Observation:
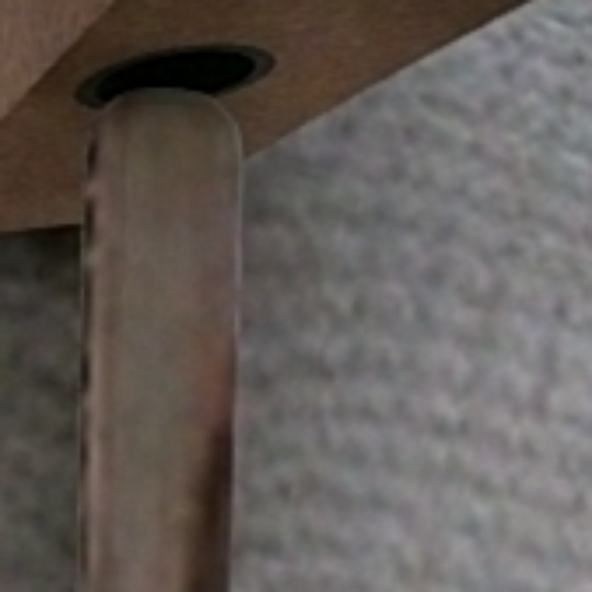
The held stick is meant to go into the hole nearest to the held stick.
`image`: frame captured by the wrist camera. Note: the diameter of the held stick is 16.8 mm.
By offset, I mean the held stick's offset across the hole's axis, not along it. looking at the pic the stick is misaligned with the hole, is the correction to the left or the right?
to the right

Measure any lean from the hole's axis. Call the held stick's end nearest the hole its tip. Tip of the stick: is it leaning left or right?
Right.

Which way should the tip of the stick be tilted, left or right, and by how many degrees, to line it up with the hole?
Left, 12 degrees

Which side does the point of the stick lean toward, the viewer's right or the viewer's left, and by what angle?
The viewer's right, 12°
